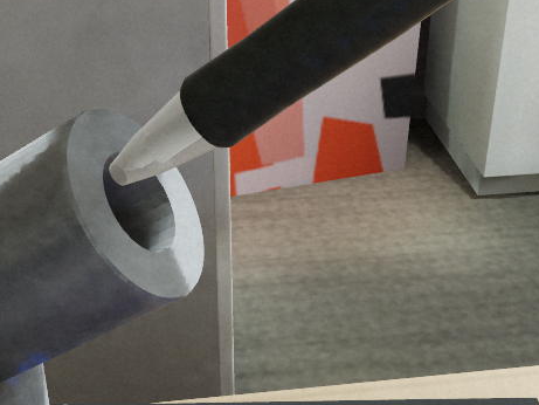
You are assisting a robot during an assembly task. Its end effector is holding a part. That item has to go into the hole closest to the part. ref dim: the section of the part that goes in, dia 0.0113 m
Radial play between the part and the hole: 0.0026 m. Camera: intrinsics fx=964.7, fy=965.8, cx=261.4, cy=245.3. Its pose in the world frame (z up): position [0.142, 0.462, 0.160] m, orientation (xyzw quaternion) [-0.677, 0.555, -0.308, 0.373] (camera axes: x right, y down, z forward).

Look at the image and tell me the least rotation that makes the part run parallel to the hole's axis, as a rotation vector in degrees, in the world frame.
[5, 0, 0]
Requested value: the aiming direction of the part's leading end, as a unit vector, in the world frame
[-0.01, 0.78, -0.62]
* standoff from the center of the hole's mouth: 1.9 mm
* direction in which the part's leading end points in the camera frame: [-0.77, 0.45, 0.45]
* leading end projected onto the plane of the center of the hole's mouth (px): (108, 180)
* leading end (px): (118, 174)
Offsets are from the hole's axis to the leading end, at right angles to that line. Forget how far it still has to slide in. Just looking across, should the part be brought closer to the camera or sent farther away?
farther away
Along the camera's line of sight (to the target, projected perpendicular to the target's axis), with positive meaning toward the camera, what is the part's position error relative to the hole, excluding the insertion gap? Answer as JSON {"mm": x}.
{"mm": 5.0}
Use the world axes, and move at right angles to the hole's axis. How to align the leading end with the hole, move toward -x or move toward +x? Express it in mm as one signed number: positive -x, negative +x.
-3.5
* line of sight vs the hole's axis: 59°
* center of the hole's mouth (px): (140, 201)
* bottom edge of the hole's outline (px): (167, 249)
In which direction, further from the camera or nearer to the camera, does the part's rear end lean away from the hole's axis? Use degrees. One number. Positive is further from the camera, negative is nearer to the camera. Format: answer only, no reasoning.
-1
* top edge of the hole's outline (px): (113, 153)
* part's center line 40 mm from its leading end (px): (339, 21)
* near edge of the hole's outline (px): (114, 216)
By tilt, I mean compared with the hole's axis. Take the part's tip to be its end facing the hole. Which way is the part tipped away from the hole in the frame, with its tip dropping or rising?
dropping
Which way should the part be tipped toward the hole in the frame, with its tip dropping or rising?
rising
